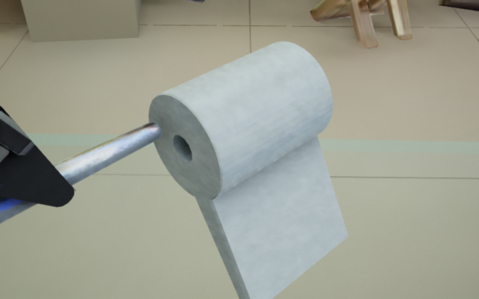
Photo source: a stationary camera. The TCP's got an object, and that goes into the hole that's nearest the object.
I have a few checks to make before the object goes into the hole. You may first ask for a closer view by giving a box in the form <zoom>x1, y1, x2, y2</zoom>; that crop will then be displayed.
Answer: <zoom>90, 60, 220, 190</zoom>
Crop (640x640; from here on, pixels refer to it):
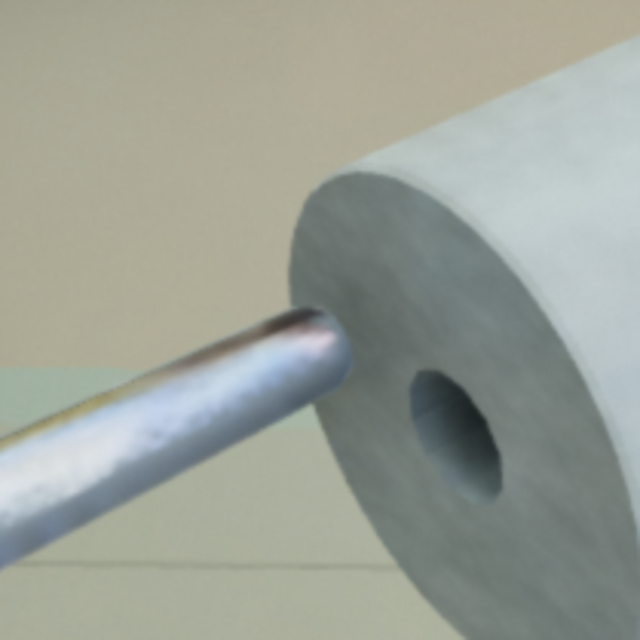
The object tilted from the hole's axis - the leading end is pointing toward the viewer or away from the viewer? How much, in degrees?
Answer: 0 degrees
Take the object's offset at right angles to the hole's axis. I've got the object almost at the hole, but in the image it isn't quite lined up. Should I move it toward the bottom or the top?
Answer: bottom
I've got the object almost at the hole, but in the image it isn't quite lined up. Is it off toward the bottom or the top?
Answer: top
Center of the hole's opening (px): [455, 437]
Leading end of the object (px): [336, 337]
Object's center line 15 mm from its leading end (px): [166, 421]
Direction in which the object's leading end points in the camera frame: [0.73, -0.42, 0.54]
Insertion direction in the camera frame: [0.73, -0.42, 0.53]
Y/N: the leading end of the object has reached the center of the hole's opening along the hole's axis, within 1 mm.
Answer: No
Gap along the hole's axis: 5.6 mm
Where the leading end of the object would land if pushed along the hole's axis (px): [396, 308]
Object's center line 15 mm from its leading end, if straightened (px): [165, 420]
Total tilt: 0 degrees
